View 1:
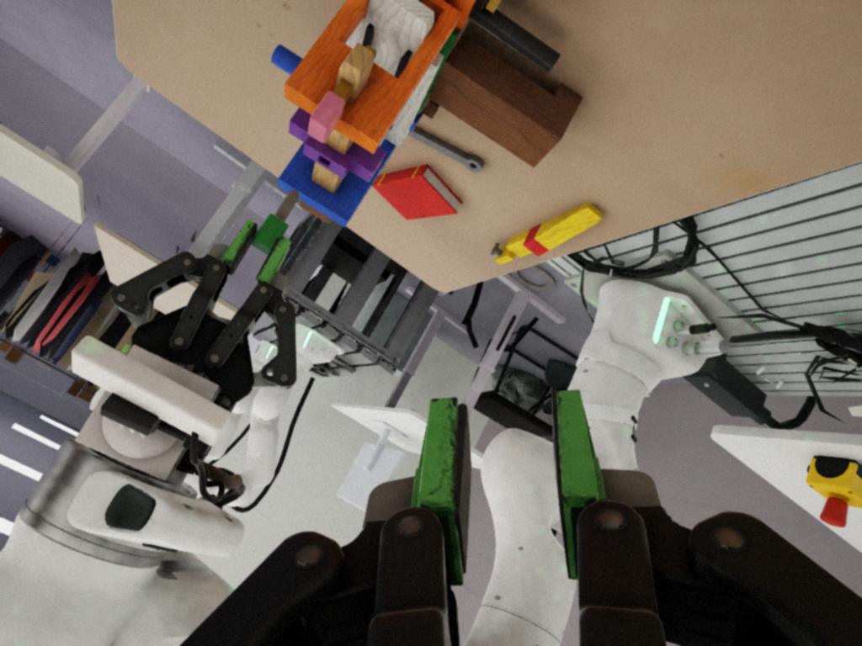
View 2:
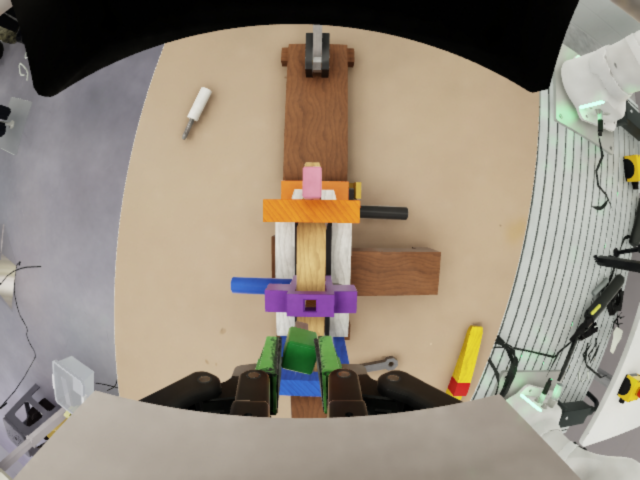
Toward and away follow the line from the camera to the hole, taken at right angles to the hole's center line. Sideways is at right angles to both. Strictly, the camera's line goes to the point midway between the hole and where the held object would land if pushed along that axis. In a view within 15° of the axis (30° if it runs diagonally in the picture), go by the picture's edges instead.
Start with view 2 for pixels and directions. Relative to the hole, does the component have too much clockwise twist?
Yes.
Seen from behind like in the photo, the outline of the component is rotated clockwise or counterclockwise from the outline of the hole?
clockwise
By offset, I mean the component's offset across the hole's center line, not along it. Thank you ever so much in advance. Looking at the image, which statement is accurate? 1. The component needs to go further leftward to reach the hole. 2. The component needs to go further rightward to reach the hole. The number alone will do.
2
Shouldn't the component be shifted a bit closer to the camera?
Yes
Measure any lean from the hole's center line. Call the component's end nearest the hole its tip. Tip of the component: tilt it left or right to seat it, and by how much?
Right by 3°
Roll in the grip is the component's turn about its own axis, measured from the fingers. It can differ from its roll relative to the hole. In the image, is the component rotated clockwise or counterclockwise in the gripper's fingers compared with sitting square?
clockwise
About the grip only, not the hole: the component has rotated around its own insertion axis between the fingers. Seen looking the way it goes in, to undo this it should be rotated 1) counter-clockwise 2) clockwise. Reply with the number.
1
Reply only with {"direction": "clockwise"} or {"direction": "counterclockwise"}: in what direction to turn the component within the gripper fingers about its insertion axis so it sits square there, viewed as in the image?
{"direction": "counterclockwise"}
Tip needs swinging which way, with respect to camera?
Toward the camera.
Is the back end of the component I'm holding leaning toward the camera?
Yes.
